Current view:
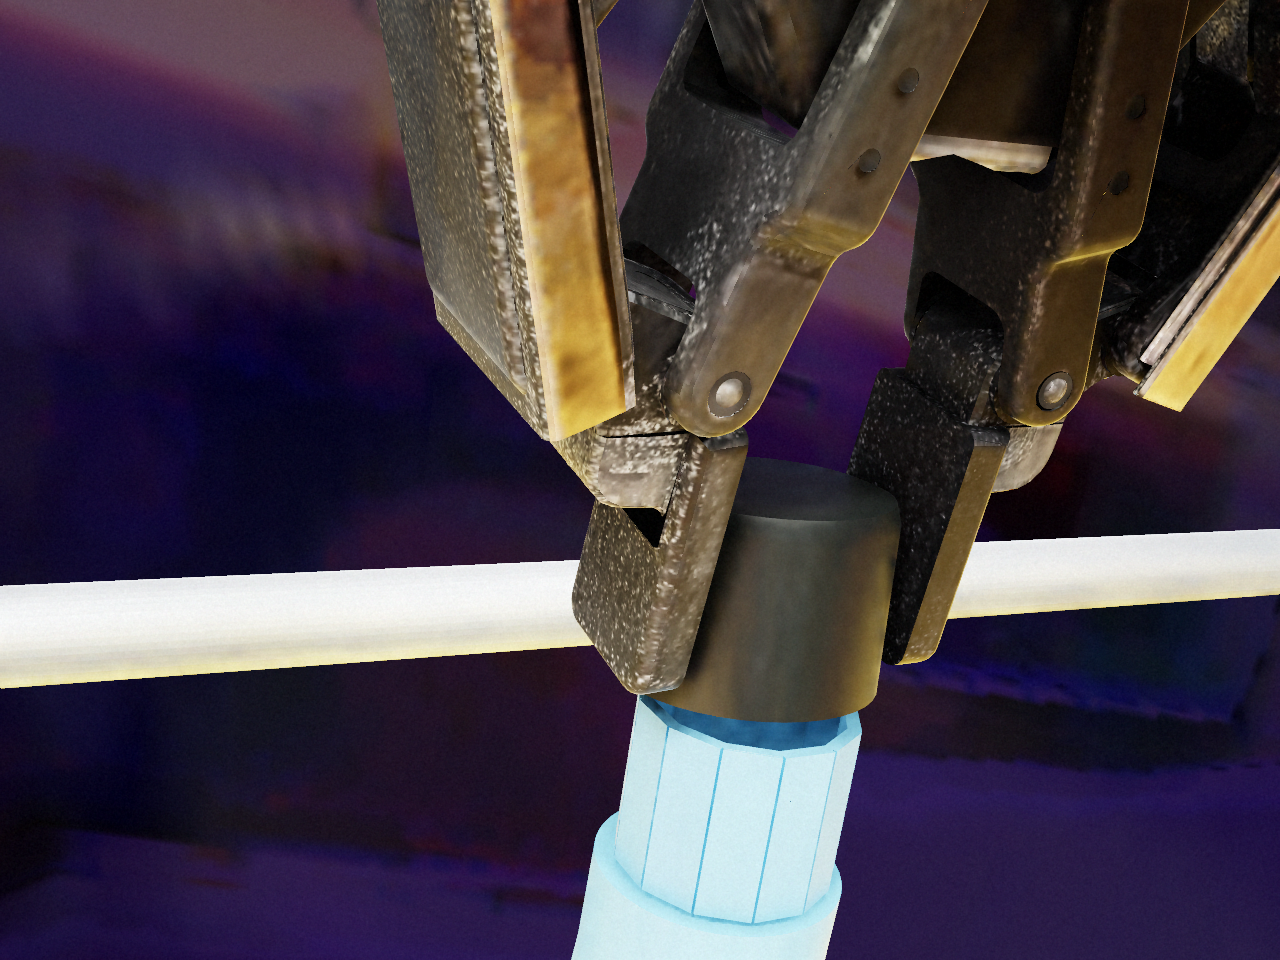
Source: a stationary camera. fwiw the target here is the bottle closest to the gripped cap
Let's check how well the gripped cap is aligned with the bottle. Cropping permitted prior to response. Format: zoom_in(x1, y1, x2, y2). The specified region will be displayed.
zoom_in(520, 450, 930, 860)
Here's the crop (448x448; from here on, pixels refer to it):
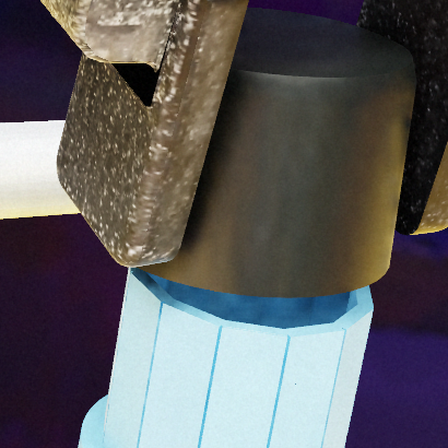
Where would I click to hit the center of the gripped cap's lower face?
[244, 243]
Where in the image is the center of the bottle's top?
[250, 274]
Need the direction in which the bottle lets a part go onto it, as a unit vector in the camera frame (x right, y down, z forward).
[-0.15, 0.94, 0.30]
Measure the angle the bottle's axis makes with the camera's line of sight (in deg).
65
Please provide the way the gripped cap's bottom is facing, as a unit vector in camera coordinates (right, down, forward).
[-0.09, 0.97, 0.22]
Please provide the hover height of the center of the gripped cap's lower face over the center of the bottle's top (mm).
4
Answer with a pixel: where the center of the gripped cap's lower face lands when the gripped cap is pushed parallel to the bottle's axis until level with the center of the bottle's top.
[239, 269]
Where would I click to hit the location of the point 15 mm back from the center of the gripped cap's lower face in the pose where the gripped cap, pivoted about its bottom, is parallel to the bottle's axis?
[263, 135]
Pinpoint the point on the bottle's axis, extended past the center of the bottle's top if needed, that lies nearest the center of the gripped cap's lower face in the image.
[255, 248]
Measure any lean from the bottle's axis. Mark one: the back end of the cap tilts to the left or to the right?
left
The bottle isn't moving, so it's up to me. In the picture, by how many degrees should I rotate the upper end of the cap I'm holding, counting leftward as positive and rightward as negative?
-4°
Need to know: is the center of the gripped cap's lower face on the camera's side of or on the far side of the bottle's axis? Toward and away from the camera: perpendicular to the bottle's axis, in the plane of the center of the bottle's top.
Far side
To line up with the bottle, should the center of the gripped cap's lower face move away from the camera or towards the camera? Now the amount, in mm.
1 mm towards
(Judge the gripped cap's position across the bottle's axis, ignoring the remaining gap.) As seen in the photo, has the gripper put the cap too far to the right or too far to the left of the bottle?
It has put it too far to the left.
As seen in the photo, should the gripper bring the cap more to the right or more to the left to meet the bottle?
It should bring it more to the right.
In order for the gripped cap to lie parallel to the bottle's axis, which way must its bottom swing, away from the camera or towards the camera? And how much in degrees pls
5° away
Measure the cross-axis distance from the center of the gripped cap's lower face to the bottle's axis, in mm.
2
